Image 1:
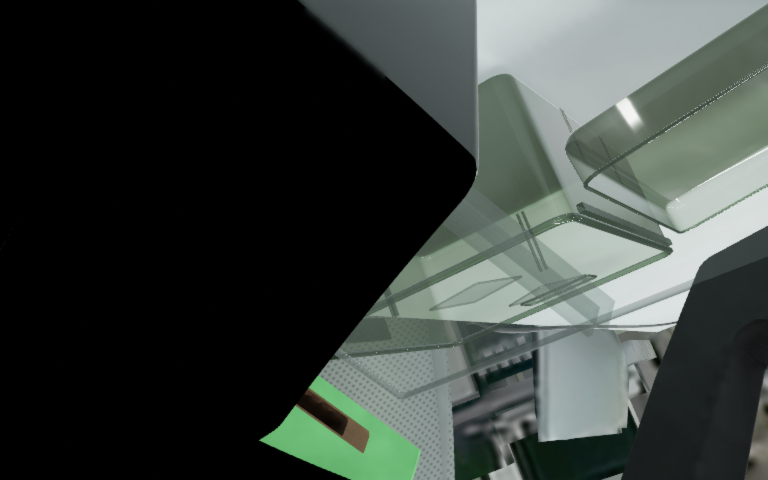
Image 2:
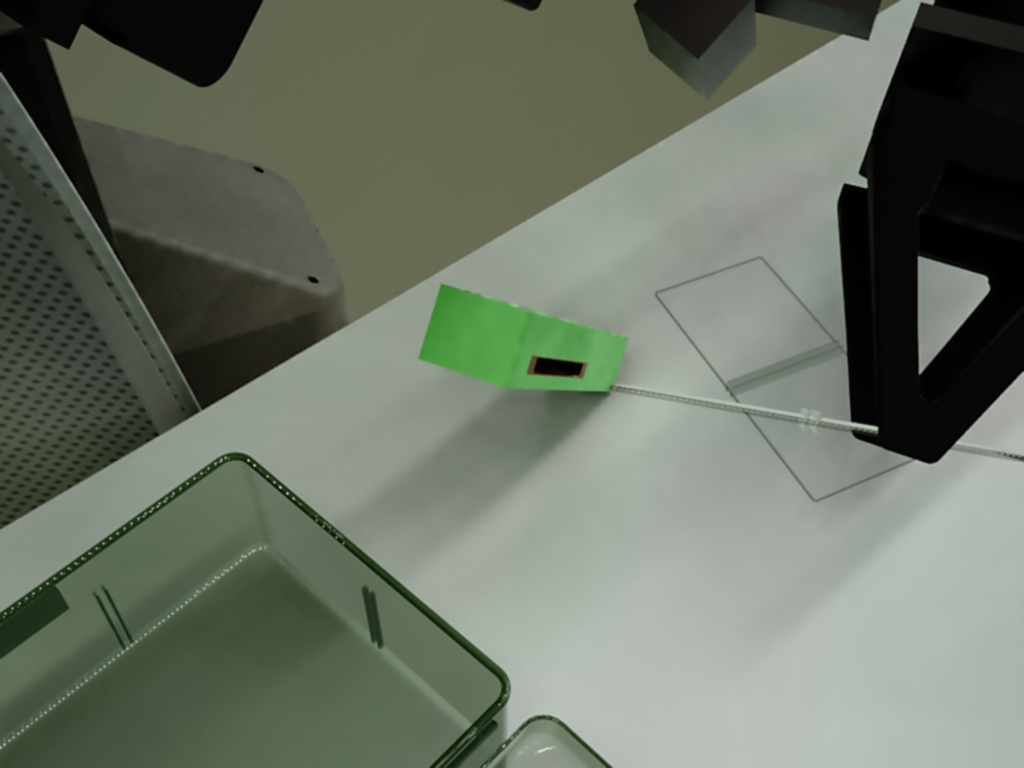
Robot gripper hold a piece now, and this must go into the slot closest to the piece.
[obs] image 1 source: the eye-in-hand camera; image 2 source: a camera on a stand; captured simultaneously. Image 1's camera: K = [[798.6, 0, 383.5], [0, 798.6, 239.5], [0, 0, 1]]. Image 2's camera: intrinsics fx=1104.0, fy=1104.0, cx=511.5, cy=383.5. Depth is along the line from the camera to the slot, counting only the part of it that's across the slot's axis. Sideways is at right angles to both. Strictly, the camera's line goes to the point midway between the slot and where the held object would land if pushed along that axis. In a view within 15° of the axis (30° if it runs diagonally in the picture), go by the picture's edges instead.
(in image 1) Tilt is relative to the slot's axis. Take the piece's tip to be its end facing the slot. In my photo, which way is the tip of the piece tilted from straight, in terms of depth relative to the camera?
Away from the camera
